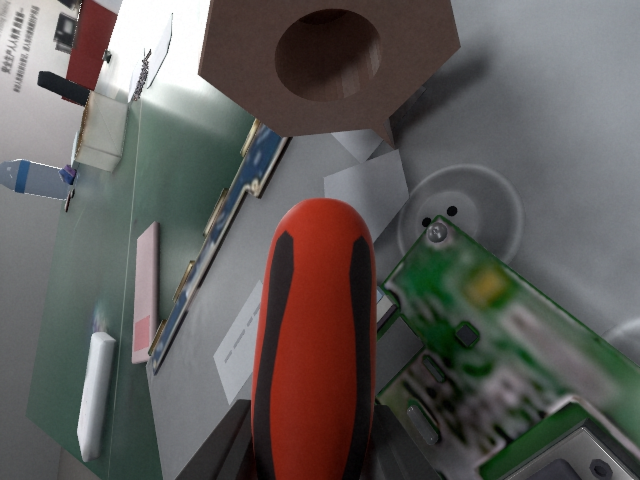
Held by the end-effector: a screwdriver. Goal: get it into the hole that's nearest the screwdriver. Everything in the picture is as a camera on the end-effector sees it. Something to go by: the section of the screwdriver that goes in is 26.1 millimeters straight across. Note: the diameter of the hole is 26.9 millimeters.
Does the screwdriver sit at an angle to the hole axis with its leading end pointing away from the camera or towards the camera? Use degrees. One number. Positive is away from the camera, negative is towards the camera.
-4.6
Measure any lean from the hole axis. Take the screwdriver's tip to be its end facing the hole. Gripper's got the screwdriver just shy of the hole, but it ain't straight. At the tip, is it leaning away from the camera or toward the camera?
Toward
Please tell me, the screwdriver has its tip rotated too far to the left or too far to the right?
Too far to the right.
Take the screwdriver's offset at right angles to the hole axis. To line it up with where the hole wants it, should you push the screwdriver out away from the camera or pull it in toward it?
Pull in
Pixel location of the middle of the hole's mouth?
x=328, y=62
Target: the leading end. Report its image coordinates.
x=325, y=203
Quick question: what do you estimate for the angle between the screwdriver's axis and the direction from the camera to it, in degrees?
71.3
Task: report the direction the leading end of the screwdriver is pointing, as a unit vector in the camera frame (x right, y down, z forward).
[0.06, -0.98, 0.21]
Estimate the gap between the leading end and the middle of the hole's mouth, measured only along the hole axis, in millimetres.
34.5
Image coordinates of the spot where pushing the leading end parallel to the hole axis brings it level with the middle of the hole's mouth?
x=313, y=88
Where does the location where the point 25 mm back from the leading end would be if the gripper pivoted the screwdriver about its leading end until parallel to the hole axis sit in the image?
x=335, y=307
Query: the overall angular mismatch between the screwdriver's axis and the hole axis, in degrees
9.9
